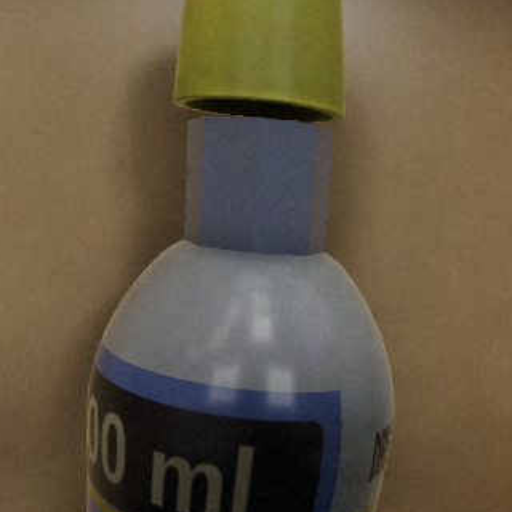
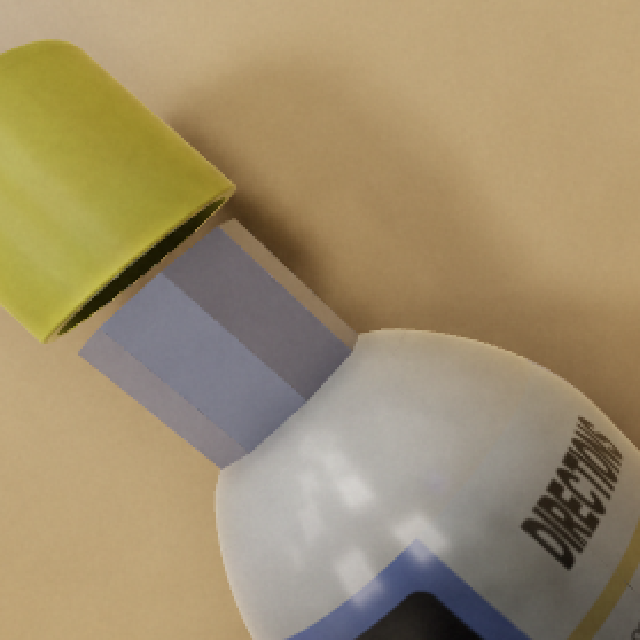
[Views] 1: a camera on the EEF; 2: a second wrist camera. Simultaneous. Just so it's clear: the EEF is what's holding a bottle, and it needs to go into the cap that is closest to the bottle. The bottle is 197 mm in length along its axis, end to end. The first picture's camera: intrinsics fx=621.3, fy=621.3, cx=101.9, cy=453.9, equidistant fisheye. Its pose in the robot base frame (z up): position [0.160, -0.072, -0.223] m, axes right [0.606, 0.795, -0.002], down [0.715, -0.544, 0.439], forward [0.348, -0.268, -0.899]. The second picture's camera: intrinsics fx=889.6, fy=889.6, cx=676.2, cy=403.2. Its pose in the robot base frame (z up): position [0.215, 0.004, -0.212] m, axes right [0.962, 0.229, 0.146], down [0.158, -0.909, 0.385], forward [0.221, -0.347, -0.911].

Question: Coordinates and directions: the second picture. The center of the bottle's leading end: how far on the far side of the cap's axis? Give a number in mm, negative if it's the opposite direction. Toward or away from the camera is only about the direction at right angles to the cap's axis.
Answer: -1.5
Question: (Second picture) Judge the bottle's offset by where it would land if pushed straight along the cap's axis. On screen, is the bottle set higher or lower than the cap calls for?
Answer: lower
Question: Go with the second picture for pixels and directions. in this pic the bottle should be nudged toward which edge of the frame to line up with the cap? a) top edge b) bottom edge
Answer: a
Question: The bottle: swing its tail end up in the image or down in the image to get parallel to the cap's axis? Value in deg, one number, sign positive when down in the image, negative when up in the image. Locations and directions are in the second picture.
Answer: +1
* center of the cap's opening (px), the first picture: [258, 110]
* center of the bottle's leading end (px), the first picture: [260, 124]
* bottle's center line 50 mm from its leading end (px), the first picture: [244, 366]
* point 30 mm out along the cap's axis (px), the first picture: [247, 256]
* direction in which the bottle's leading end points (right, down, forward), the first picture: [0.01, -0.90, -0.43]
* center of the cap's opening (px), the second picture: [144, 264]
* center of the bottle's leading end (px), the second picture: [158, 282]
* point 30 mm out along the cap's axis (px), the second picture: [304, 409]
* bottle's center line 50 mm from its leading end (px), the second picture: [414, 507]
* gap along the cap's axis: 3.1 mm
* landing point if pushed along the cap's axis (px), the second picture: [140, 266]
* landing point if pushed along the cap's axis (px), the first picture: [261, 109]
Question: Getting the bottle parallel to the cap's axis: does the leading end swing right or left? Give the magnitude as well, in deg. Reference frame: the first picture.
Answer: right, 1°
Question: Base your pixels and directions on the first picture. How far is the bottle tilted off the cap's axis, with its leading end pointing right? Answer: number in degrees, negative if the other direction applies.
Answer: -1
